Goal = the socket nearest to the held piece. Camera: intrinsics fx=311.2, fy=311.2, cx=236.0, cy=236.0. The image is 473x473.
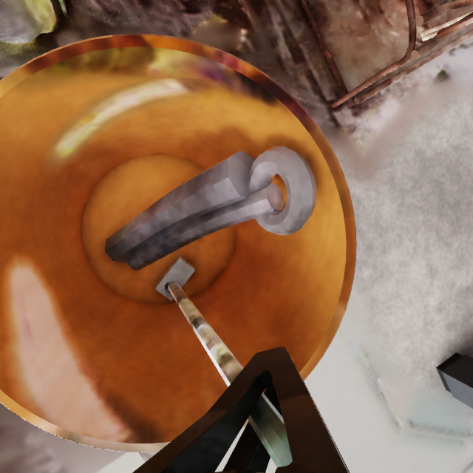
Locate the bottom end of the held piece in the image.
x=172, y=285

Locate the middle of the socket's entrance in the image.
x=169, y=287

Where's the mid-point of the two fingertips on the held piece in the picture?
x=278, y=367

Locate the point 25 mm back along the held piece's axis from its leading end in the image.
x=177, y=291

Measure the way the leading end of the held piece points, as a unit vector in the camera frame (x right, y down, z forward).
[-0.35, -0.07, 0.94]

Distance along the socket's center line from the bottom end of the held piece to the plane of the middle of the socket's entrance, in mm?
Unclear when looking along the axis: about 0 to 31 mm. A look from the side would settle it.

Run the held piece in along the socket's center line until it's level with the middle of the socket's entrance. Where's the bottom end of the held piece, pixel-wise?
x=172, y=285

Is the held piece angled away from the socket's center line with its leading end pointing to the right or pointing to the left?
Left

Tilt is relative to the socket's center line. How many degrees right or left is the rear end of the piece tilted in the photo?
7° right.

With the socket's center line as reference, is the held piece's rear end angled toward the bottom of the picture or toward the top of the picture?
Down

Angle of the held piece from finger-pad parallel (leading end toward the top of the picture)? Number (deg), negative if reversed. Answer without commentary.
-1

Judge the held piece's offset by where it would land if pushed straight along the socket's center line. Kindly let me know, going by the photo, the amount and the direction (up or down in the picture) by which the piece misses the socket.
Up, 2.1 mm

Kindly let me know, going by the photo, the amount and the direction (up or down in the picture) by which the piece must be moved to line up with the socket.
Down, 2.1 mm
